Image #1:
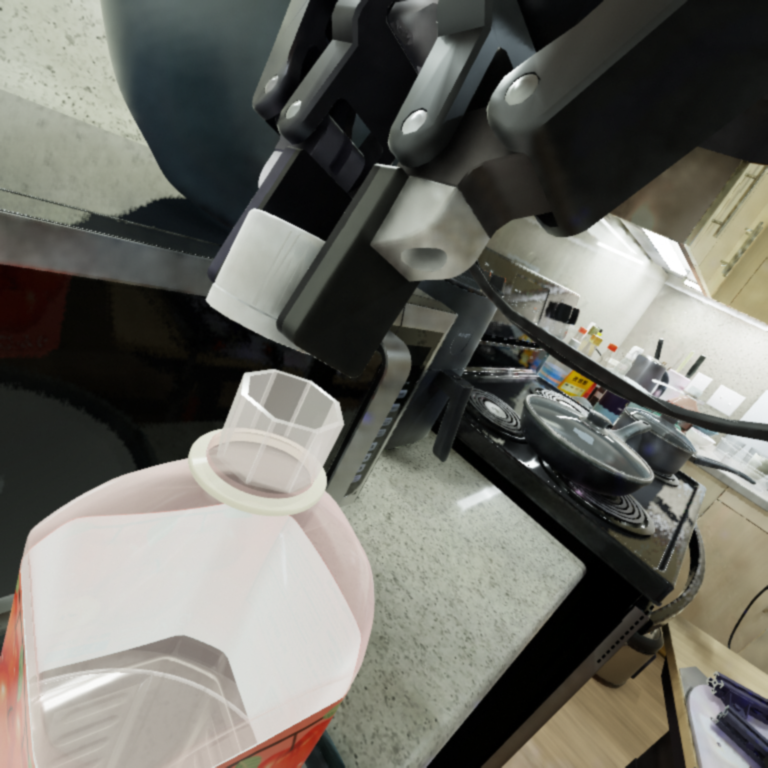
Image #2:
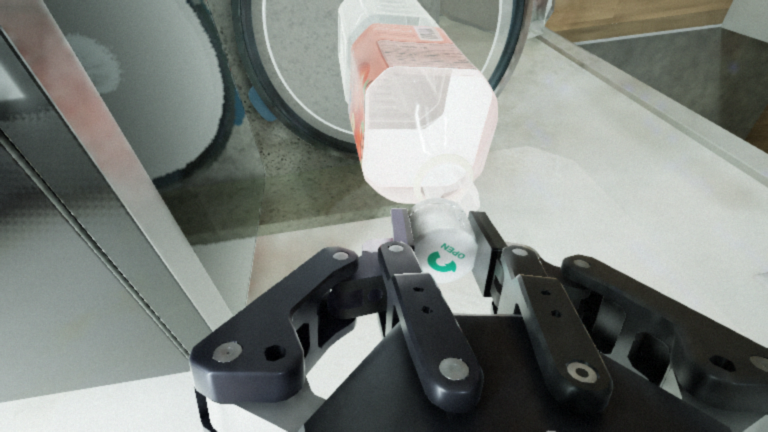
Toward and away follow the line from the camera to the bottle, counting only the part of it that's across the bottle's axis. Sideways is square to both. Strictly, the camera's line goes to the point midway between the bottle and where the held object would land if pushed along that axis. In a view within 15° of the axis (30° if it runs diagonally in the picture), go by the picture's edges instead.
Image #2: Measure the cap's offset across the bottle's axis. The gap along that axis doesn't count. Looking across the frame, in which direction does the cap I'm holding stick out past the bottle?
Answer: To the left.

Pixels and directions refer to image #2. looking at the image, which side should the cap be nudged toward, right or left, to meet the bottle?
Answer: right

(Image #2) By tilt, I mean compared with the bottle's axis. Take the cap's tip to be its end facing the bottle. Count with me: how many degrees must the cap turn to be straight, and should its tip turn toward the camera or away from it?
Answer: 11 degrees, toward the camera.

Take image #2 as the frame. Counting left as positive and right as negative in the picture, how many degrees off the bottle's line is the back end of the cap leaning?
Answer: 3°

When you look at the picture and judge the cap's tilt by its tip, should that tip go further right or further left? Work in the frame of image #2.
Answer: The tip should go further left.

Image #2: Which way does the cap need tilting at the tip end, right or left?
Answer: Left
